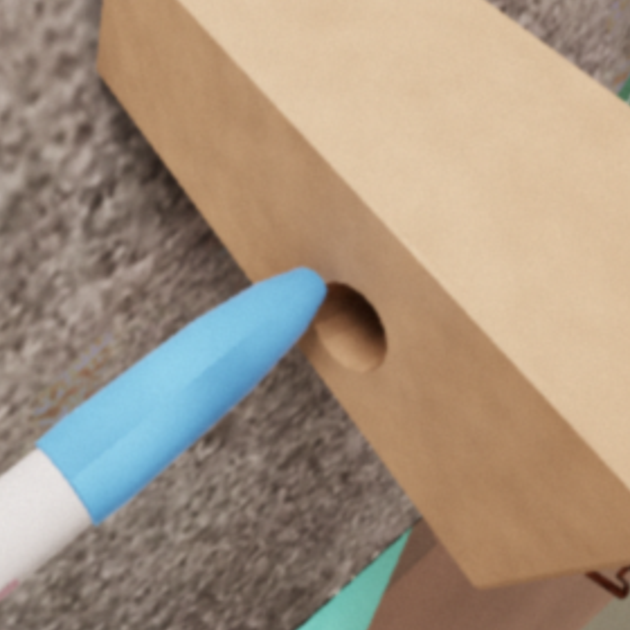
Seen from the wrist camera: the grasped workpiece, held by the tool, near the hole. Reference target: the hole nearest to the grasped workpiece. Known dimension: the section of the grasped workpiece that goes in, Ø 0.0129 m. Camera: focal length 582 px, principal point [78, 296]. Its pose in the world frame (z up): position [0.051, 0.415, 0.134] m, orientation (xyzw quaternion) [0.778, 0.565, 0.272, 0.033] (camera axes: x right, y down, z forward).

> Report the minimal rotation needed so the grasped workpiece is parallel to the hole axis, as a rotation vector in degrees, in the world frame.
[9, 0, -11]

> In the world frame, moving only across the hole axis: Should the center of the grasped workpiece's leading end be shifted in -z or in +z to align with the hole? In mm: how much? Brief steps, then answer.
Move down in the image ≈ 8.4 mm, along [0.78, -0.02, 0.63]
Move away from the camera ≈ -0.4 mm, along [0.63, -0.02, -0.78]
z: 8.4 × 0.63 + -0.4 × -0.78 = 5.6 mm
=> +z, 5.6 mm

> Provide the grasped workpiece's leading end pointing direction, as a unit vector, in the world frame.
[-0.16, 0.97, -0.15]

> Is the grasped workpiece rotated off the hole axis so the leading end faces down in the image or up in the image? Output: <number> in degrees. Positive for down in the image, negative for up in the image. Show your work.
Leading end at [314, 279]
50 mm back along its center line: [54, 492]
If it were straight, that would be at [7, 405]
The difference has a component of 98.2 px down in the image
At about 8.0 px/mm, that's 98.2 / 8.0 = 12.3 mm
Its back end leans asin(12.3 / 50) = 14° that way, so its leading end points up in the image
=> -14

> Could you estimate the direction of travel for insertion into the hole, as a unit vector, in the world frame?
[0.03, 1.00, 0.00]

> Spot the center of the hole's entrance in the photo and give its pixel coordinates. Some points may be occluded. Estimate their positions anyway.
[346, 327]

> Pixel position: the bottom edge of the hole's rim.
[370, 372]

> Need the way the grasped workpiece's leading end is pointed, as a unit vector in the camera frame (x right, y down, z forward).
[0.78, -0.55, 0.31]

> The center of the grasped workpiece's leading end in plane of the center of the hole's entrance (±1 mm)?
Yes

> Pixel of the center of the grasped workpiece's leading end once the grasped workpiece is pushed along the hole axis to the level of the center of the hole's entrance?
[319, 277]
